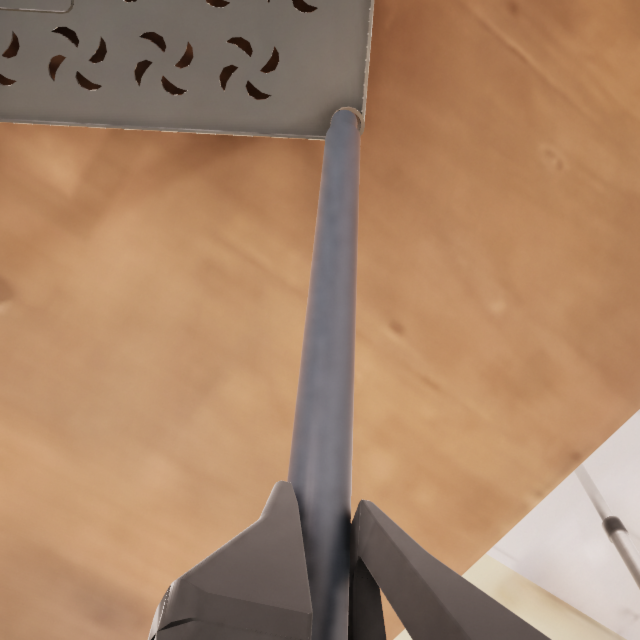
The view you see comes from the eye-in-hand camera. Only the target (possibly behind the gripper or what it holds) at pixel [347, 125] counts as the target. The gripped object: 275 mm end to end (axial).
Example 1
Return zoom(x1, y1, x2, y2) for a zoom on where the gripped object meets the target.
zoom(300, 100, 400, 200)
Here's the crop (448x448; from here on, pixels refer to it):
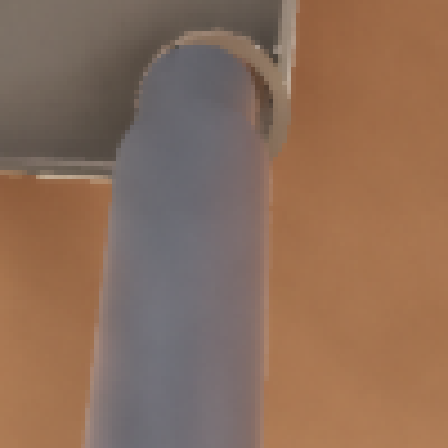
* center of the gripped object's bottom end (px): [197, 100]
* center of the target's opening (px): [213, 113]
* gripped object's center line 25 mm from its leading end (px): [190, 203]
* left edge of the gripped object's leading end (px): [138, 98]
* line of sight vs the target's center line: 11°
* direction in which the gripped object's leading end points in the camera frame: [0.05, -0.62, 0.79]
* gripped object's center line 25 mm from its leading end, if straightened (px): [208, 146]
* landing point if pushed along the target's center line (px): [195, 90]
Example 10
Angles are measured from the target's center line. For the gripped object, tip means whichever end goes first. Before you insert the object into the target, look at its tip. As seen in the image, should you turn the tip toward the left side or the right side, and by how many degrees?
The left side, 4 degrees
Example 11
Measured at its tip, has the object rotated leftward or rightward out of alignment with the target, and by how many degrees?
Rightward, 4°
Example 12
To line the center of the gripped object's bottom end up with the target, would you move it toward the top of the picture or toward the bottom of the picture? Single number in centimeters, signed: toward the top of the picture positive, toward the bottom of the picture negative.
-0.24
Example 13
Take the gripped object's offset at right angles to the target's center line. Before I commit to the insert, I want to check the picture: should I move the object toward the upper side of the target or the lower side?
Move it toward the lower side in the picture.
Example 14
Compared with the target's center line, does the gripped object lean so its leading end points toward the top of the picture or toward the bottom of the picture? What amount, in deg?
13° up
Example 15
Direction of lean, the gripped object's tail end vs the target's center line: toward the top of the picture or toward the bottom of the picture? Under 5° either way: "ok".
down
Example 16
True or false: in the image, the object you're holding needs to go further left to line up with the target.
False
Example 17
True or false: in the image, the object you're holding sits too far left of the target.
True
